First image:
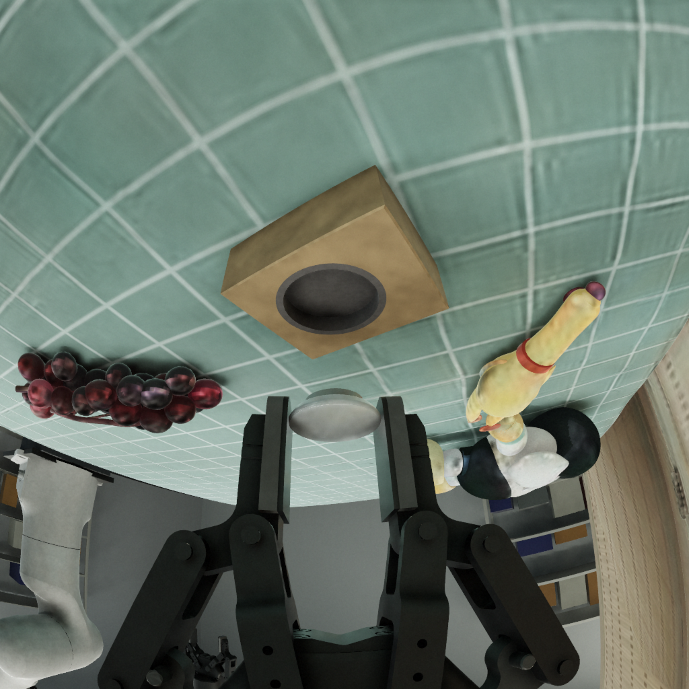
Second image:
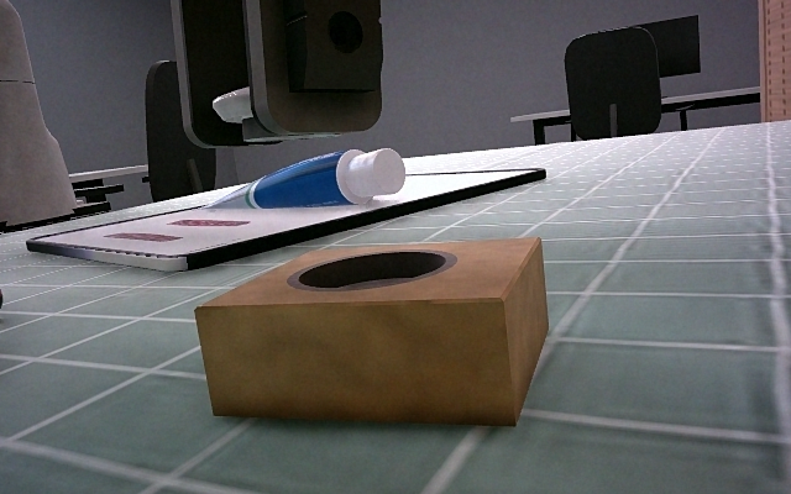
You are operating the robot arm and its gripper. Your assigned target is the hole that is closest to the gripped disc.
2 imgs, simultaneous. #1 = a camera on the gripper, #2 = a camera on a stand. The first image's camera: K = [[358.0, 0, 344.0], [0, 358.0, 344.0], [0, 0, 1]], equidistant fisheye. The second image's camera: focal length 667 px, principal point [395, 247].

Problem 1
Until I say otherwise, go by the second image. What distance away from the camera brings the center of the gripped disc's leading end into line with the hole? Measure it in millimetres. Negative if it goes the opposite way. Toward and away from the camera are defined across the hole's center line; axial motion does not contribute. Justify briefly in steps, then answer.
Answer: The second image: leading end at [293, 138], hole at [372, 268]
The first image: leading end at [334, 403], hole at [331, 303]
Let g be the gap along the axis, d the offset away from the second image's camera, and s the offset to the right in the second image
s ≈ -12.5 mm
In the second image it looks 27.6 mm out along the axis: 0.98 g + 0.21 d + 0.01 s = 27.6
In the first image it looks -0.2 mm across the axis (right is positive): -0.84 d + 0.54 s = -0.2
Solving: g = 30.0 mm, d = -7.8 mm
Answer: +7.8

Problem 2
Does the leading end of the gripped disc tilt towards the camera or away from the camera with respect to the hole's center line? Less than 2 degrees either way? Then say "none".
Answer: Towards

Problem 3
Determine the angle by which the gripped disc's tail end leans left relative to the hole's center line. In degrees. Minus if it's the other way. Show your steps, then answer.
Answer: Leading end at [293, 138]
10 mm back along its center line: [288, 86]
If it were straight, that would be at [285, 86]
The difference has a component of 3.4 px right
At about 5.16 px/mm, that's 3.4 / 5.16 = 0.7 mm
Its tail end leans asin(0.7 / 10) = 4° that way, so its leading end points left
Answer: -4

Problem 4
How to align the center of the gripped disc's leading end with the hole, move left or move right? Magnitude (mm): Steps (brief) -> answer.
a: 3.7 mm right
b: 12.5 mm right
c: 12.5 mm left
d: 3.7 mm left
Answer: Leading end at [293, 138], hole at [372, 268]
Gap along the axis ≈ 29.9 mm
Pushed straight in, it lands at [314, 284]
Its miss has a component of 59.1 px left
Scale that way ≈ 4.73 px/mm
Offset = 59.1 / 4.73 = 12.5 mm
Answer: b
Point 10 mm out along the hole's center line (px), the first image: [332, 327]
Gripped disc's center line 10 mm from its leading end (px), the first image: [335, 431]
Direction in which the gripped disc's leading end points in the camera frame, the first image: [-0.04, -0.79, 0.61]
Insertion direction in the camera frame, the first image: [-0.05, -0.84, 0.54]
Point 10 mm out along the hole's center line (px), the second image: [366, 223]
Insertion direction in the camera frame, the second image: [0.12, 0.98, 0.18]
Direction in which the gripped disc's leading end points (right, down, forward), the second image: [0.06, 0.99, 0.12]
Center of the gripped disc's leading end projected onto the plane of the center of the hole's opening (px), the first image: [331, 328]
